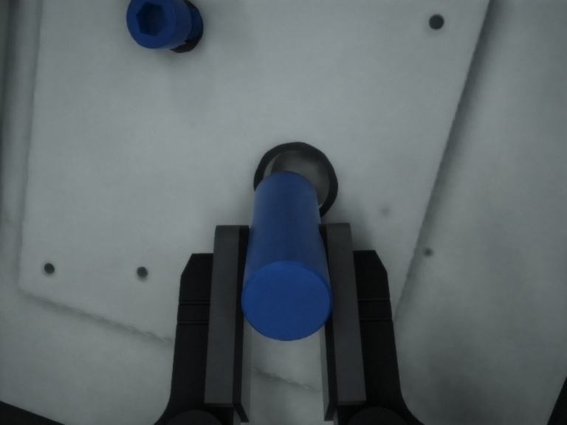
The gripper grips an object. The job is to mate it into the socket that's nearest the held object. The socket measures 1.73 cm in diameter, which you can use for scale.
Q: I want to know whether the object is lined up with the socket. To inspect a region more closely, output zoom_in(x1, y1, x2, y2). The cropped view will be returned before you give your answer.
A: zoom_in(170, 80, 410, 320)
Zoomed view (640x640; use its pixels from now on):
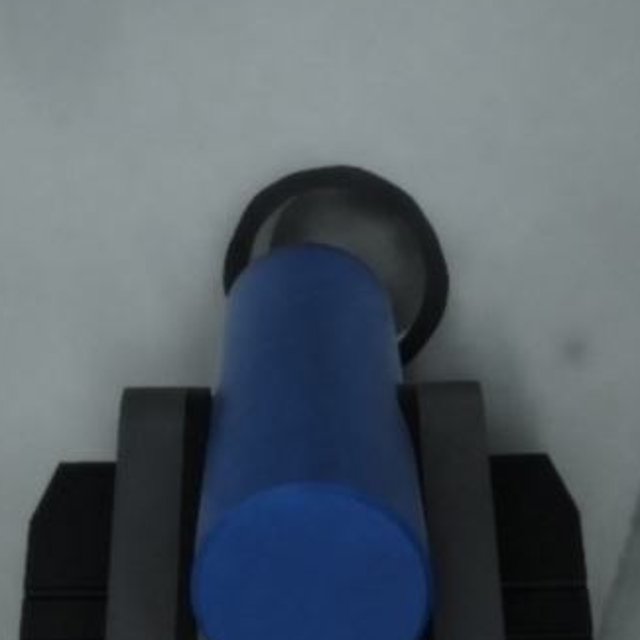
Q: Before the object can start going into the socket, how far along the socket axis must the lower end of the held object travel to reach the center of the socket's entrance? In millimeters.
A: 4.2 mm
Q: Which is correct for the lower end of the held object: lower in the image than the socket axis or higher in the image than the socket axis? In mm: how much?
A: Lower, 3.5 mm
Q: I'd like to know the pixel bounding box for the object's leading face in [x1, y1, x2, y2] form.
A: [223, 240, 392, 398]
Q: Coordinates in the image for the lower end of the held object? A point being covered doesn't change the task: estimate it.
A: x=308, y=320
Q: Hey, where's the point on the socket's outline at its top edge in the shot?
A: x=335, y=186
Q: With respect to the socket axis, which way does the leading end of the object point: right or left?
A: Left
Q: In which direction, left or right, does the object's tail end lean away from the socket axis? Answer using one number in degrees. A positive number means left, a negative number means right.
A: -13
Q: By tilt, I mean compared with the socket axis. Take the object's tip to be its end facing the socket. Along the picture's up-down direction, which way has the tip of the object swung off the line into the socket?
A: Upward
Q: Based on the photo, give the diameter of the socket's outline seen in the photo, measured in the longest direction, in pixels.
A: 182 px
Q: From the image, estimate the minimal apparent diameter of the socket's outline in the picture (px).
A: 172 px
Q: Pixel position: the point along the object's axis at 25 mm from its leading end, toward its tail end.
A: x=308, y=432
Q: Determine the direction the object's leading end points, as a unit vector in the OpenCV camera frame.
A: [0.00, -0.38, 0.93]
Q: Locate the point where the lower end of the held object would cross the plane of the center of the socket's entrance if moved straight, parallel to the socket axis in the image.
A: x=318, y=311
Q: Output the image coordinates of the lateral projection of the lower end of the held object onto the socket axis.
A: x=325, y=285
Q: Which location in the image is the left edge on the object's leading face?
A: x=223, y=323
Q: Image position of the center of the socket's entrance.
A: x=335, y=277
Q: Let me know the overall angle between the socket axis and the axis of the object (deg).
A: 16 deg
